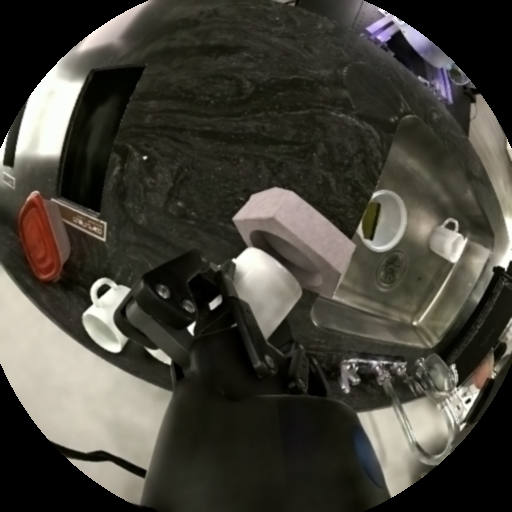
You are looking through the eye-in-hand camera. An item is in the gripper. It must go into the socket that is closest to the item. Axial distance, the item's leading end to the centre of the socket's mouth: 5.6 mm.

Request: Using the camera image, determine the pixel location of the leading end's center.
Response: [274, 271]

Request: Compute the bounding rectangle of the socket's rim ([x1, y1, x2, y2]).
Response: [249, 230, 322, 286]

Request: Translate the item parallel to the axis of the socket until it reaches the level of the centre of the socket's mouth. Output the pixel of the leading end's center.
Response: [277, 266]

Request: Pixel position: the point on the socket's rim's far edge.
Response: [277, 269]

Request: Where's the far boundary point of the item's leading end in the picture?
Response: [269, 278]

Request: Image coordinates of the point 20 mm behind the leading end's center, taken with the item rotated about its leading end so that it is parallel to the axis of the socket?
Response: [261, 289]

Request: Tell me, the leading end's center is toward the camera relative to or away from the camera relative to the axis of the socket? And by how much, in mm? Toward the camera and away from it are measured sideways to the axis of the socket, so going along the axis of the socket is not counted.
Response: Unclear from this view: somewhere between 23.0 mm away and 34.0 mm away. I'd look again from closer, or from another side.

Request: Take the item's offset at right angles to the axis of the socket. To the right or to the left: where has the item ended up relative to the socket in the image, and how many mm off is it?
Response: To the left, 1.2 mm

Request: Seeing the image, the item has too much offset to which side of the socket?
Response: The left

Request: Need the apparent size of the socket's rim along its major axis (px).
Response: 87

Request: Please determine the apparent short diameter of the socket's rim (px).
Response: 29

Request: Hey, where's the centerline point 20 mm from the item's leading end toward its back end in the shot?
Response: [260, 287]

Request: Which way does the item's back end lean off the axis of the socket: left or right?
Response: Left

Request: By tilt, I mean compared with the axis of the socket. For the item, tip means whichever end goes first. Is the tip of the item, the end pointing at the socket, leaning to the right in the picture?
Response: Yes

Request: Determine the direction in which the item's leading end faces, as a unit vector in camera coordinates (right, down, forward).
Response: [0.66, -0.71, 0.26]

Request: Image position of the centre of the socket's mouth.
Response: [284, 260]

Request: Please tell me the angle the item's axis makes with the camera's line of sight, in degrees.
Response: 75

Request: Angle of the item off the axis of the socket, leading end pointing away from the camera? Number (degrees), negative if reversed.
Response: 1

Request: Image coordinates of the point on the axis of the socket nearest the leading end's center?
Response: [280, 265]
